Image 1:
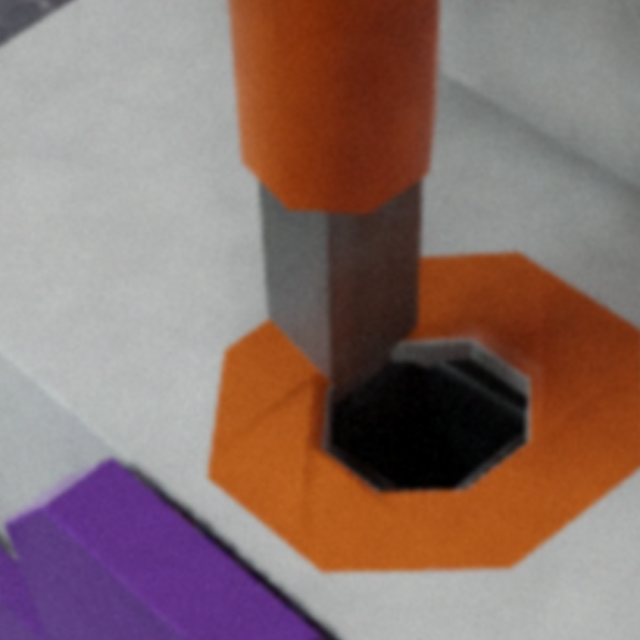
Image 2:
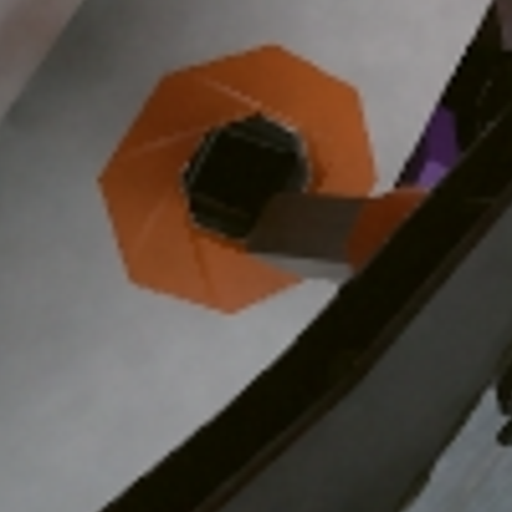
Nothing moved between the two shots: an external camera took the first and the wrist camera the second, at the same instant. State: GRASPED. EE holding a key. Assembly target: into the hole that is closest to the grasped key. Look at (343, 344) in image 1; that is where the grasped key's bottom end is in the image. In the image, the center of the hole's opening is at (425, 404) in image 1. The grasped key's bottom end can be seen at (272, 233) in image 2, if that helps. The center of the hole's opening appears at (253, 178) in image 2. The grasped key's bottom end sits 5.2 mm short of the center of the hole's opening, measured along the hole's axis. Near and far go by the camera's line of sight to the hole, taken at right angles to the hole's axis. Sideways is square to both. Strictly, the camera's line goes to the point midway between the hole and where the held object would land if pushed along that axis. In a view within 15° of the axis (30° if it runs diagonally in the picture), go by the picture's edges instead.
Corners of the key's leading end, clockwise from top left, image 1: (278, 339), (350, 291), (408, 348), (335, 398)
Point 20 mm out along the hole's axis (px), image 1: (404, 197)
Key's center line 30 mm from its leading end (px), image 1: (337, 51)
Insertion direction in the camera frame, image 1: [0.19, 0.58, 0.79]
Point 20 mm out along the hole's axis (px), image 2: (336, 210)
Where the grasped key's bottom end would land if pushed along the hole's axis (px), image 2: (252, 224)
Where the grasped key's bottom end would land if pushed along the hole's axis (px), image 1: (350, 393)
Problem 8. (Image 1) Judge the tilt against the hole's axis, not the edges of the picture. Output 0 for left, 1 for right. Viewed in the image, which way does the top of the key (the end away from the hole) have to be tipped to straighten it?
0
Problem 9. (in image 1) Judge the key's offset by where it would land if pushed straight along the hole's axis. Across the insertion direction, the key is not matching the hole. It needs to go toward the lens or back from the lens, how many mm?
Toward the lens, 2.2 mm.
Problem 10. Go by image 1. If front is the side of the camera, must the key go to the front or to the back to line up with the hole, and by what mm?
To the front, 2.2 mm.
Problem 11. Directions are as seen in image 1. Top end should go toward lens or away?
away
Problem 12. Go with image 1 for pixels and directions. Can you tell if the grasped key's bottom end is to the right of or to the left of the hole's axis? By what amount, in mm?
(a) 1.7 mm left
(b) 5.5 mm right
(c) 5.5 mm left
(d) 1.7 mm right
c
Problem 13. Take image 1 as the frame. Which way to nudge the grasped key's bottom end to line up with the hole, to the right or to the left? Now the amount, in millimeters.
Right, 5.5 mm
